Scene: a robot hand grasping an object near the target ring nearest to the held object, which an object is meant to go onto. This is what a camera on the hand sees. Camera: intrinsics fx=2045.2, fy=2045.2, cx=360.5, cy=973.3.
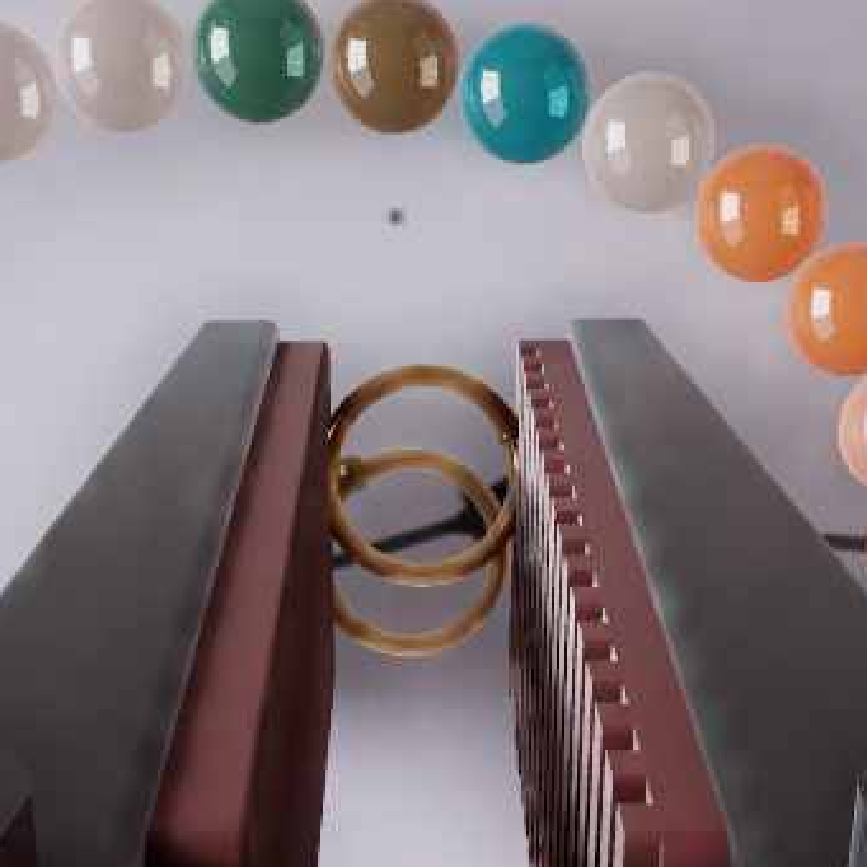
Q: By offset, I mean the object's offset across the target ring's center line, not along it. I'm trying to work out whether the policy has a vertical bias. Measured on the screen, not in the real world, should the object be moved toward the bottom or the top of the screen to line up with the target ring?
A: Bottom

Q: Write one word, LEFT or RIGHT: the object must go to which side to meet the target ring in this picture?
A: LEFT

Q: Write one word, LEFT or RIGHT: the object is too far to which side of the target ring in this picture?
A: RIGHT
